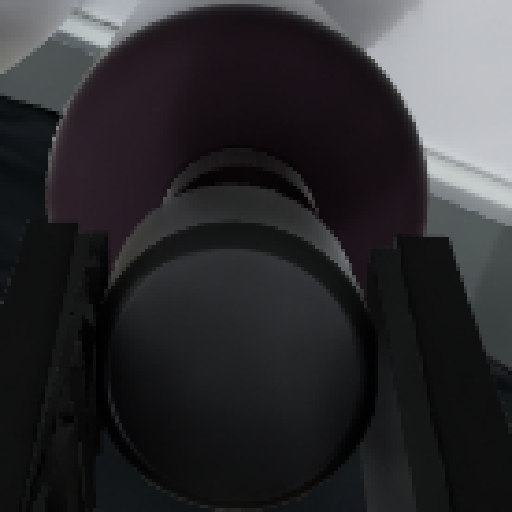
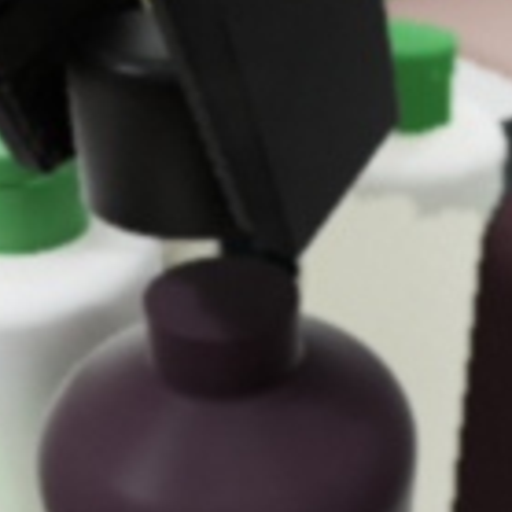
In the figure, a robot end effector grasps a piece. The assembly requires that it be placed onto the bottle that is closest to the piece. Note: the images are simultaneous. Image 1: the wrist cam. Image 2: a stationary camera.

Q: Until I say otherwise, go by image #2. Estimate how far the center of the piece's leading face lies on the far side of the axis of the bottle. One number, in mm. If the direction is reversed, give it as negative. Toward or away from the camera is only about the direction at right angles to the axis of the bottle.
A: -0.2
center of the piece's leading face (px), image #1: (232, 307)
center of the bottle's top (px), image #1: (240, 249)
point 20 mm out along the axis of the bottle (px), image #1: (244, 299)
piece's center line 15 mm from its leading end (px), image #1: (233, 347)
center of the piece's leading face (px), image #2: (199, 192)
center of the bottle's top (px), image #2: (222, 294)
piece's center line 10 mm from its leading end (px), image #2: (196, 128)
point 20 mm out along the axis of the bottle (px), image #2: (213, 184)
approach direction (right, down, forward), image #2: [-0.03, 0.80, 0.60]
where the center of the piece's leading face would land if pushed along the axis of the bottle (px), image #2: (208, 296)
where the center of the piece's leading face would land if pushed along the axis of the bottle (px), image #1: (230, 259)
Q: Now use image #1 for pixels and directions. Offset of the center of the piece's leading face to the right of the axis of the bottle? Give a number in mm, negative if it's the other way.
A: -1.7
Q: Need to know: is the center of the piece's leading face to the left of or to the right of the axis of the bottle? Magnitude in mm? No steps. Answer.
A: left, 1.7 mm
